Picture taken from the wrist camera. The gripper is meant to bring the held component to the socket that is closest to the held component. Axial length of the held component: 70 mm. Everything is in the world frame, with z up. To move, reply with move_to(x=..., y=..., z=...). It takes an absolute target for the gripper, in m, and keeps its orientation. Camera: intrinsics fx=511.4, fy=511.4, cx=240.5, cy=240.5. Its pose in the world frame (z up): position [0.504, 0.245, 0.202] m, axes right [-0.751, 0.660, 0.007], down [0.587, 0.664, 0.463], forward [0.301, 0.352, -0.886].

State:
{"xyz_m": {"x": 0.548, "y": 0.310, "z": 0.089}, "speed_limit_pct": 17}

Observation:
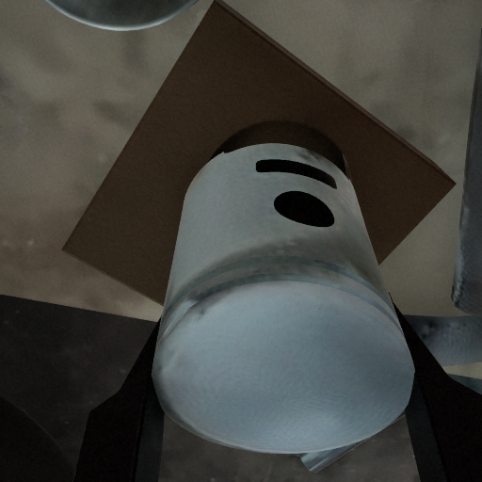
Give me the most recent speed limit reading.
17%
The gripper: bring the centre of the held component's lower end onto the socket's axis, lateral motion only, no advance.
move_to(x=0.547, y=0.315, z=0.089)
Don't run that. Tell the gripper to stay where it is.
move_to(x=0.548, y=0.310, z=0.089)
